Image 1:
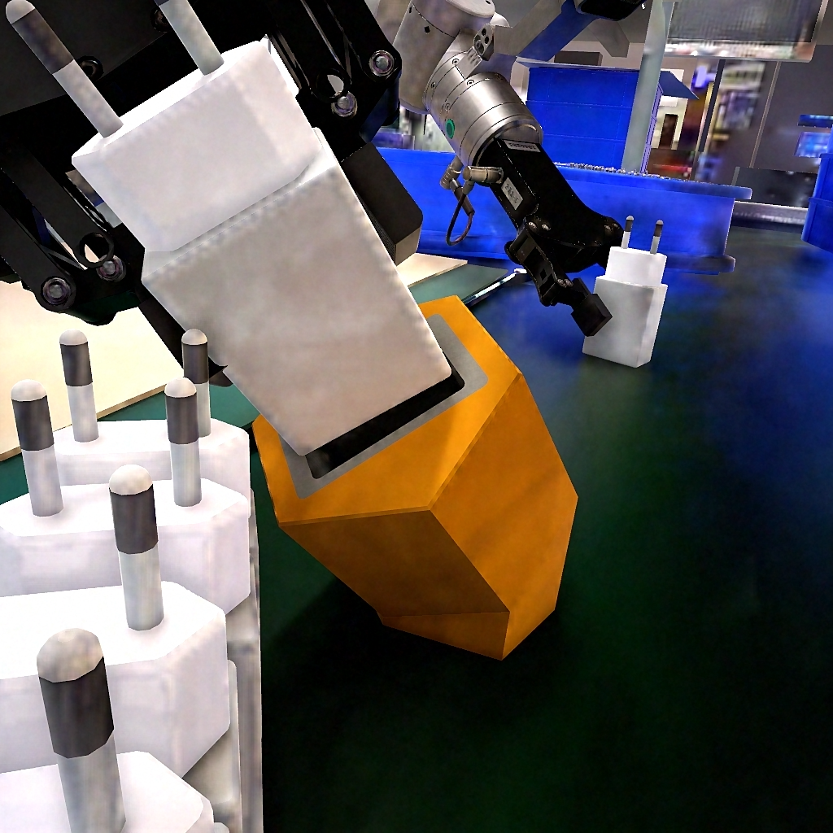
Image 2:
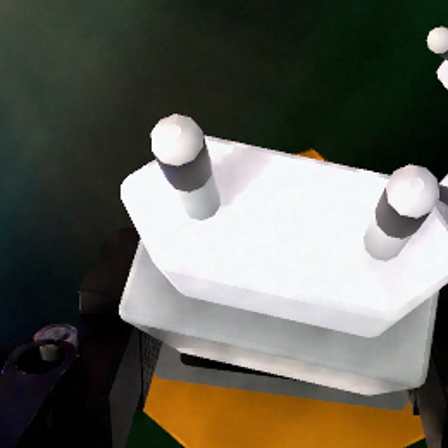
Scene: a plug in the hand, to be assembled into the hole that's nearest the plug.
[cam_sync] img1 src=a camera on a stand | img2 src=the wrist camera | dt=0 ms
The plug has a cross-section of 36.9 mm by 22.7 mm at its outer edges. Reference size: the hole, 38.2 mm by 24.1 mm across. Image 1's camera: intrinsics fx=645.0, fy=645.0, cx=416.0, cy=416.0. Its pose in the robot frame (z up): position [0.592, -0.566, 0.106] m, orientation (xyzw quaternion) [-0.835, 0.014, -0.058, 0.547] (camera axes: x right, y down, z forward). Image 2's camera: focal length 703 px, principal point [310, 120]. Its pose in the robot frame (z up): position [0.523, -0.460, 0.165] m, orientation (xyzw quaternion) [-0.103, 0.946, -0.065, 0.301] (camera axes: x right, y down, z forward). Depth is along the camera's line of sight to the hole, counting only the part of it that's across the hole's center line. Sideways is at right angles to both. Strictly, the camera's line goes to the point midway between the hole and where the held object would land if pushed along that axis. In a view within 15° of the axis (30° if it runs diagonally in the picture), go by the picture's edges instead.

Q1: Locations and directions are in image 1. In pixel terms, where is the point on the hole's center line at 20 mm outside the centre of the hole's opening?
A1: [328, 340]
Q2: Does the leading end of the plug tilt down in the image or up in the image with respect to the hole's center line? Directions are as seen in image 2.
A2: up
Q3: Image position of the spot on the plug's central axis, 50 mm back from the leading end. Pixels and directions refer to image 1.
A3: [228, 192]
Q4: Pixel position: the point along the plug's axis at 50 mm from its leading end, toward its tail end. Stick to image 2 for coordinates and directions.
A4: [290, 255]
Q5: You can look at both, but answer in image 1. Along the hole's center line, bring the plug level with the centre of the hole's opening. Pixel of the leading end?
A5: [374, 398]
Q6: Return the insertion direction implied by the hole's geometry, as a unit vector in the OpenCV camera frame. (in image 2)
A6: [-0.05, 0.42, 0.91]
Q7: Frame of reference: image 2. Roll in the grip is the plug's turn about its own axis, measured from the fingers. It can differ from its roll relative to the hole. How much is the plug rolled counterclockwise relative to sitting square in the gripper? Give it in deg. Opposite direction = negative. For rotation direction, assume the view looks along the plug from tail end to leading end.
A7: -11
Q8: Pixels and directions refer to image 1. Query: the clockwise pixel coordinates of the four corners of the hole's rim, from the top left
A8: [290, 413], [426, 327], [467, 385], [314, 481]
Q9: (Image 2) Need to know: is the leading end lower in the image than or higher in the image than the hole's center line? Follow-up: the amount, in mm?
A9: lower, 0.4 mm
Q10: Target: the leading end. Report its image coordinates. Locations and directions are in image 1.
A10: [365, 386]
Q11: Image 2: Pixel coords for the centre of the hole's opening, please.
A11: [290, 311]
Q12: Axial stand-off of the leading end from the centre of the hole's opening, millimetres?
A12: 4.2 mm
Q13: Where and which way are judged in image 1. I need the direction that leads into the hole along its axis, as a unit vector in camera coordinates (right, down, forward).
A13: [0.40, 0.59, 0.70]
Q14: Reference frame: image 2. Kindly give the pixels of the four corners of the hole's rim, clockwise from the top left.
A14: [202, 237], [393, 263], [384, 392], [178, 364]
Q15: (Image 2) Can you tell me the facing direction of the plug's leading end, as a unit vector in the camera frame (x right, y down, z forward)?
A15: [-0.03, 0.38, 0.92]
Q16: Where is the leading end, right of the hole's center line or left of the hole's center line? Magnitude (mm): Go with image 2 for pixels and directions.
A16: left, 0.5 mm
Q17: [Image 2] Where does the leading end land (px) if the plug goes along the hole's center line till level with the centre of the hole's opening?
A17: [287, 314]
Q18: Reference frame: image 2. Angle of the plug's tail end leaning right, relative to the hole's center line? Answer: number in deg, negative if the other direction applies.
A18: -1
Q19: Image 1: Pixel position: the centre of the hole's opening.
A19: [373, 400]
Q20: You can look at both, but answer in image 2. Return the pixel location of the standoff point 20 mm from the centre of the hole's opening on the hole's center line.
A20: [292, 291]
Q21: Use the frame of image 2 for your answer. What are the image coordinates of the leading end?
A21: [287, 310]
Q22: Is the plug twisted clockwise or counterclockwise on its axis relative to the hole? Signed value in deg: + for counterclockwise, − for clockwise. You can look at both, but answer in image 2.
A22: -5
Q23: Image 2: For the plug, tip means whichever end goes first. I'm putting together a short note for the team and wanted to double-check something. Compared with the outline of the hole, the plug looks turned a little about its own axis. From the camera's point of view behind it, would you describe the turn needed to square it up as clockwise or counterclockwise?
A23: Counterclockwise
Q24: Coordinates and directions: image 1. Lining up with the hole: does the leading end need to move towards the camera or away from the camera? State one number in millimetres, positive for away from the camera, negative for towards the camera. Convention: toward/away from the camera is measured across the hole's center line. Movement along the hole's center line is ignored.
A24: -0.5
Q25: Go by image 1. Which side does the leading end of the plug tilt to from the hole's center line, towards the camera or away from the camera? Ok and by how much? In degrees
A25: towards, 2 degrees
